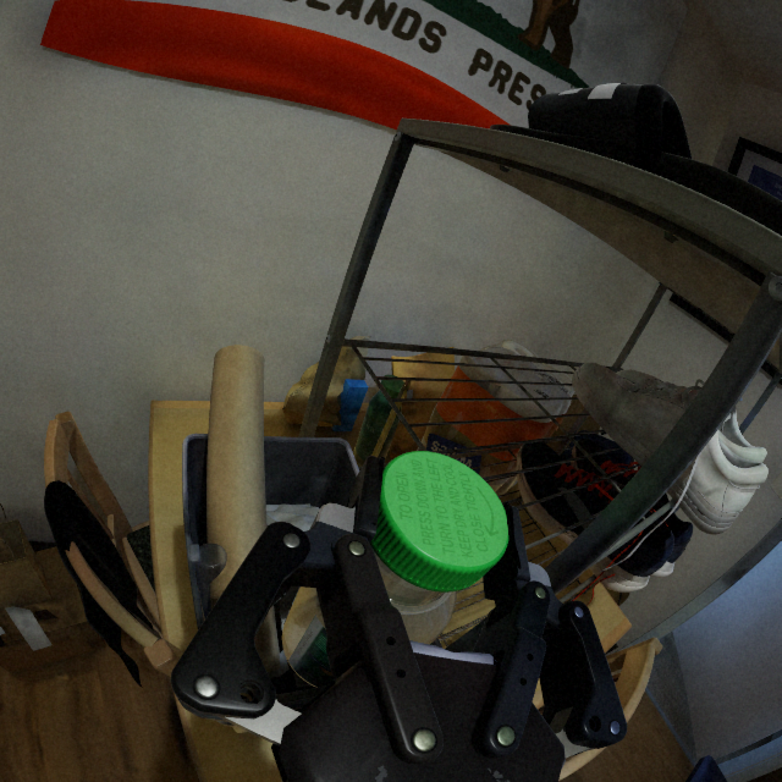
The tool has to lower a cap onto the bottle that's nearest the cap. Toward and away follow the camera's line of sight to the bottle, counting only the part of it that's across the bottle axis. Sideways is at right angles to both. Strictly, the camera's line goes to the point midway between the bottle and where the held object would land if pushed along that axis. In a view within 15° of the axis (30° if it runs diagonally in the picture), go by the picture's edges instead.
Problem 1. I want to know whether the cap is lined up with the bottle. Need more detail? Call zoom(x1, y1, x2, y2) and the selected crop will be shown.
zoom(290, 430, 530, 670)
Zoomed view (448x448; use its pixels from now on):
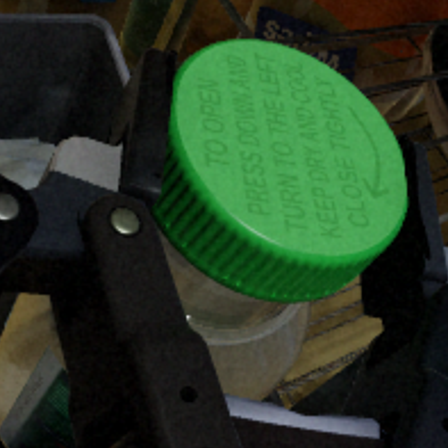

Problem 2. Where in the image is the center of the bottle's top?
(239, 207)

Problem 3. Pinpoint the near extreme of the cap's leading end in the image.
(196, 270)

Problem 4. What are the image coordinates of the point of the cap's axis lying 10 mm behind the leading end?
(282, 157)

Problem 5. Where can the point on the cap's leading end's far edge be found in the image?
(308, 113)

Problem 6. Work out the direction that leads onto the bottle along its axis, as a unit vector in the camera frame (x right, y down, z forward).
[-0.34, 0.79, 0.51]

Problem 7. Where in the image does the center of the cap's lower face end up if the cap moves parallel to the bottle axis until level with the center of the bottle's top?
(237, 214)

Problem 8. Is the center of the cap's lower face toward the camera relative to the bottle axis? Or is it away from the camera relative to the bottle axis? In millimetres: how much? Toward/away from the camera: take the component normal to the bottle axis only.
2.2 mm toward

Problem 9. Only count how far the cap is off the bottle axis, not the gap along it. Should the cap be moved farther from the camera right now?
Yes

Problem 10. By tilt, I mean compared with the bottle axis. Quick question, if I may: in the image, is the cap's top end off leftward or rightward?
It is off 3.8° rightward.

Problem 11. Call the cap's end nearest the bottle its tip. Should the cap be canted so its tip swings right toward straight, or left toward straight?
Right
